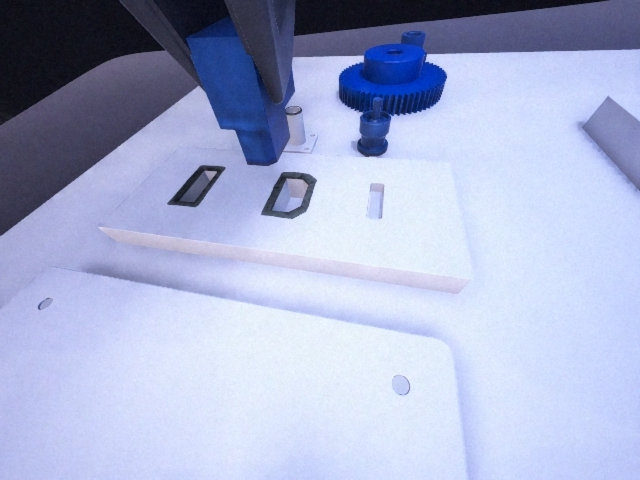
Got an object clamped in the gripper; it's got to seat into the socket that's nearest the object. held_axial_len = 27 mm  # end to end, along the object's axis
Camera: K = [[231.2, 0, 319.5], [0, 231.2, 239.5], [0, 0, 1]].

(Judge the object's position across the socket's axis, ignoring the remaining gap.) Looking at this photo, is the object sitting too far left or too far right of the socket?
It's sitting too far left.
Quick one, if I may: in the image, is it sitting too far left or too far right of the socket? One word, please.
left
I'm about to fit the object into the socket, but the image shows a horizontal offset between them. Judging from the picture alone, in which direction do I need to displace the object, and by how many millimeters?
Right, 3 mm.
